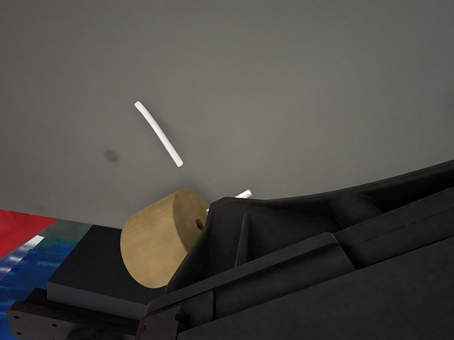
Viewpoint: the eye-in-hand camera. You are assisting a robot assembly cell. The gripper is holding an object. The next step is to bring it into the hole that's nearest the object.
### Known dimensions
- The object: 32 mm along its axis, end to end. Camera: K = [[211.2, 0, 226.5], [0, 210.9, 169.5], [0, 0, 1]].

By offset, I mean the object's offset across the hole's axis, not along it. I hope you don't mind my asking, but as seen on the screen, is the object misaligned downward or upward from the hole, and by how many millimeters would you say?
Upward, 5.1 mm

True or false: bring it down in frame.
True
